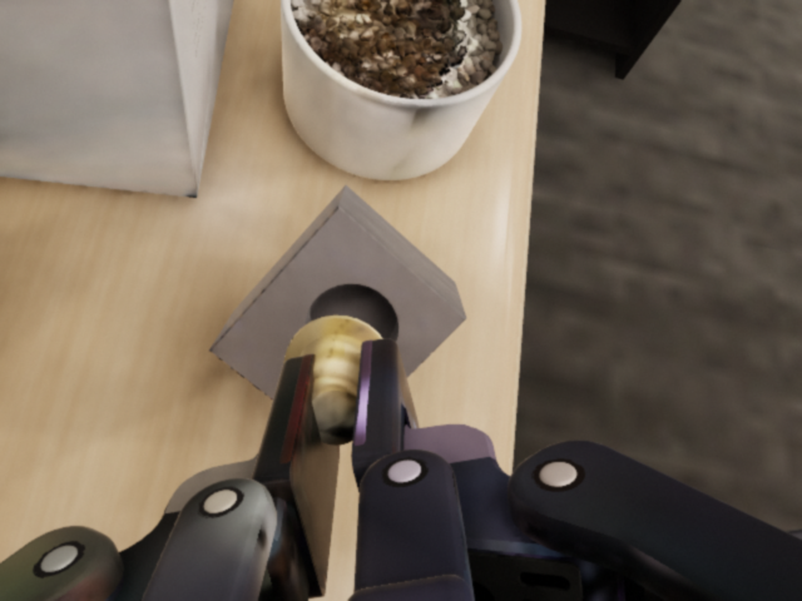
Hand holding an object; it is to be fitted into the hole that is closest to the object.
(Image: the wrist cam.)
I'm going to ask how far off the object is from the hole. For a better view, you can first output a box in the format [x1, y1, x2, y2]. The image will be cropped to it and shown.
[220, 130, 550, 460]
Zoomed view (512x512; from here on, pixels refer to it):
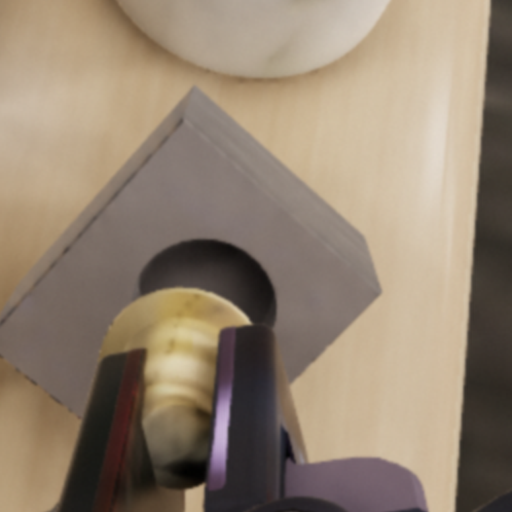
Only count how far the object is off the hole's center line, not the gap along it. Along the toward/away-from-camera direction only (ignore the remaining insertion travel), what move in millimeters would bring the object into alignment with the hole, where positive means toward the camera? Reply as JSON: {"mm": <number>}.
{"mm": -6.7}
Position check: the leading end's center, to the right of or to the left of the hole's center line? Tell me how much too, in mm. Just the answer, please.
left, 1.8 mm
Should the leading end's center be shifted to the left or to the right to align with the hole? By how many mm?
right, 1.8 mm
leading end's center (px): (182, 367)
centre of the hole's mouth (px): (204, 308)
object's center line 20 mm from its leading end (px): (171, 435)
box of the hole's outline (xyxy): [131, 239, 276, 375]
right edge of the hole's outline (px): (276, 318)
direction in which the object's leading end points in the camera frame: [-0.02, -0.29, 0.96]
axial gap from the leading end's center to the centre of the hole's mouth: 40.0 mm
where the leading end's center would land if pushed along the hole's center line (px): (198, 267)
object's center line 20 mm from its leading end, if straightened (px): (171, 439)
